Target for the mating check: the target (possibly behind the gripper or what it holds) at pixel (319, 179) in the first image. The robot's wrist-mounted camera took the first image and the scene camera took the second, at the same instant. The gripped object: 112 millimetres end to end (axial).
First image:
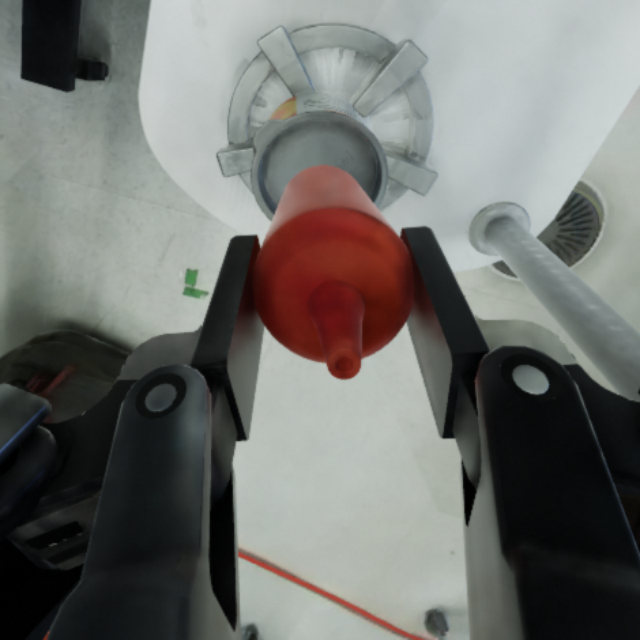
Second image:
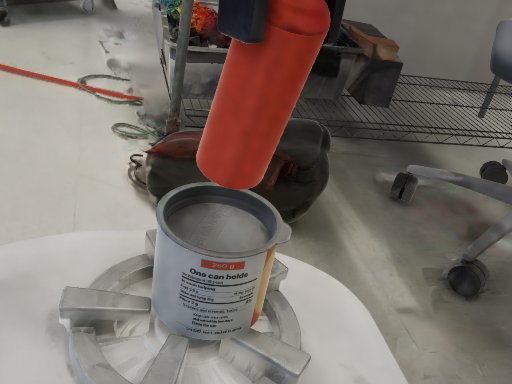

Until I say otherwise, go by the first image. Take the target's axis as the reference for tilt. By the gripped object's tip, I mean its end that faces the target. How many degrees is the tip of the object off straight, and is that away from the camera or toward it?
13°, away from the camera
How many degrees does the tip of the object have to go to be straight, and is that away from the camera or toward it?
13°, toward the camera
